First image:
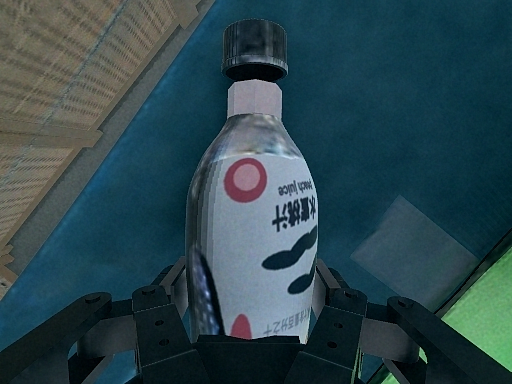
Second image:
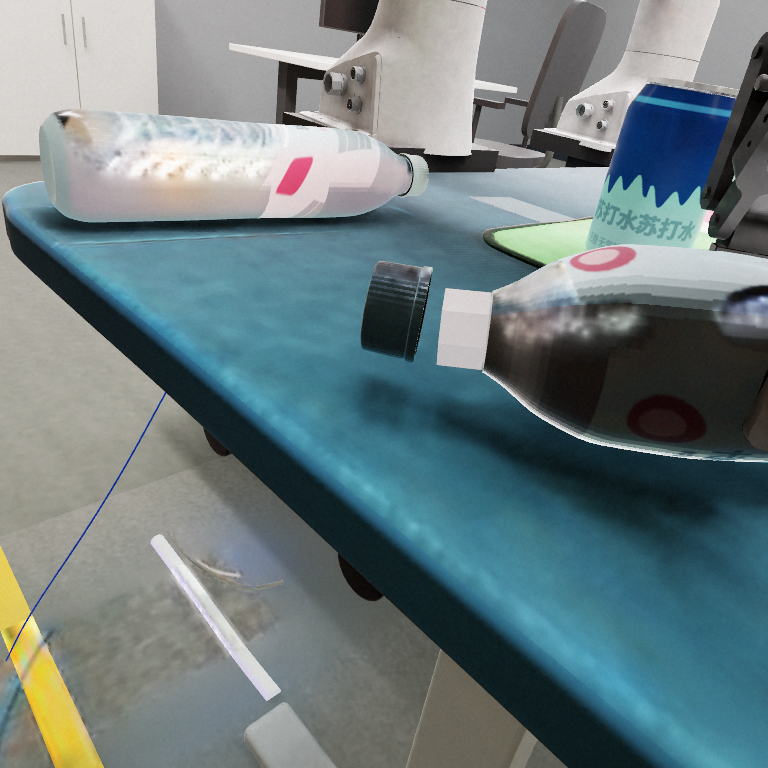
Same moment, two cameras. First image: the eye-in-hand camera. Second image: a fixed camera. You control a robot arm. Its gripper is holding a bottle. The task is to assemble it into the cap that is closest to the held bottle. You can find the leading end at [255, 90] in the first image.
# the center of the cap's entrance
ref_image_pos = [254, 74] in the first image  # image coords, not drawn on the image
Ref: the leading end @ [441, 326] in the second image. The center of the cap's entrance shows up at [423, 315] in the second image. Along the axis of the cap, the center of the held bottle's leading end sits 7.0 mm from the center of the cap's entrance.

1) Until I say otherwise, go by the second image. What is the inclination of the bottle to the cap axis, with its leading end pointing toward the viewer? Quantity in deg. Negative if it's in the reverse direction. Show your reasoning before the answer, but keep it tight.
Leading end at [441, 326]
50 mm back along its center line: [589, 343]
If it were straight, that would be at [585, 354]
The difference has a component of 1.9 px toward the viewer
At about 0.75 px/mm, that's 1.9 / 0.75 = 2.5 mm
Its tail end leans asin(2.5 / 50) = 3° that way, so its leading end points away from the viewer
=> -3
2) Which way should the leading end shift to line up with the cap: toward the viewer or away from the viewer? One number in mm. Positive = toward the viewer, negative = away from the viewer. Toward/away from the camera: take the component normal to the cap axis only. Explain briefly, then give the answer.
The second image: leading end at [441, 326], cap at [423, 315]
The first image: leading end at [255, 90], cap at [254, 74]
Let g be the gap along the axis, d the offset away from the second image's camera, and s the offset downward in the second image
s ≈ 2.5 mm
In the second image it looks 7.1 mm out along the axis: 1.0 g + 0.02 d = 7.1
In the first image it looks 0.3 mm across the axis (right is positive): 0.92 d - 0.39 s = 0.3
Solving: g = 7.1 mm, d = 1.4 mm
=> 1.4
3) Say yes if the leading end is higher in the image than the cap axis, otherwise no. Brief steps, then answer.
Leading end at [441, 326], cap at [423, 315]
Gap along the axis ≈ 7.0 mm
Pushed straight in, it lands at [421, 322]
Its miss has a component of 7.2 px toward the bottom of the picture
Scale that way ≈ 2.9 px/mm
Offset = 7.2 / 2.9 = 2.5 mm
=> No
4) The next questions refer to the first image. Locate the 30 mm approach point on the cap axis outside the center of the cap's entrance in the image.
[254, 134]
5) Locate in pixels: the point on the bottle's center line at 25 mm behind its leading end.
[254, 138]
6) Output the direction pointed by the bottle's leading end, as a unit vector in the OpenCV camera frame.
[0.02, -1.00, -0.03]
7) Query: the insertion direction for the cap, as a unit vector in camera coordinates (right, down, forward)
[0.01, -0.99, -0.12]
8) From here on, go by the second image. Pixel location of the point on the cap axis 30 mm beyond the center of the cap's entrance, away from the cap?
[509, 332]
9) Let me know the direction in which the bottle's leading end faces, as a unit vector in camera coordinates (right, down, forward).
[-0.98, -0.12, 0.12]
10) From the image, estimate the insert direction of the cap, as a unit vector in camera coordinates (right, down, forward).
[-0.98, -0.20, 0.06]
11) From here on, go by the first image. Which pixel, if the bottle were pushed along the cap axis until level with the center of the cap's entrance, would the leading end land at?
[255, 76]
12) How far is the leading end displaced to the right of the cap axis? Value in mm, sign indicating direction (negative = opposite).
0.3
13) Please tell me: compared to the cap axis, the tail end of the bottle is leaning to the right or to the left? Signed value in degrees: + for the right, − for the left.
-1
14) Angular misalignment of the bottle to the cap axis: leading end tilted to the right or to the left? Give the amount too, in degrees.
1° right
